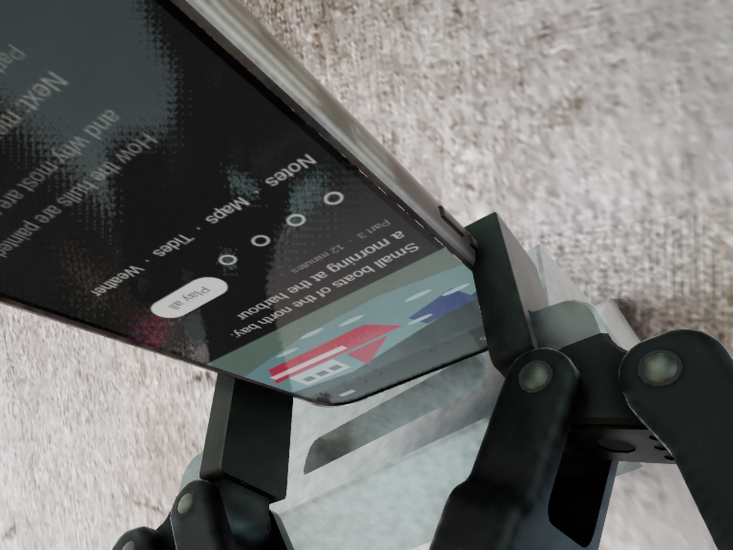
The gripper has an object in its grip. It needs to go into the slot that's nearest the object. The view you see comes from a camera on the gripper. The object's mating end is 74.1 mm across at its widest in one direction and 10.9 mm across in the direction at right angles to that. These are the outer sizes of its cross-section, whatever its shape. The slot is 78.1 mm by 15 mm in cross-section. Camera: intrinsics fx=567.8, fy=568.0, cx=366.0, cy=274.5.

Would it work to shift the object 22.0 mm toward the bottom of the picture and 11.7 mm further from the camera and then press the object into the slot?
Not yet. Swing the object's tail end 9 degrees toward the top of the picture and 29 degrees further from the camera, pivoting on its leading end. Then make that move, and guide it straight in.
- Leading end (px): (429, 360)
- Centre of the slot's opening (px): (386, 416)
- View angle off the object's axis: 32 degrees
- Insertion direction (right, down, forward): [0.69, 0.65, 0.33]
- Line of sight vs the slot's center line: 60 degrees
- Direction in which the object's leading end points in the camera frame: [0.56, 0.37, 0.74]
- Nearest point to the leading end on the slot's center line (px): (369, 402)
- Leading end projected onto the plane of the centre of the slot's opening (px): (446, 375)
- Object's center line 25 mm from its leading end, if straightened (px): (372, 307)
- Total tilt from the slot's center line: 30 degrees
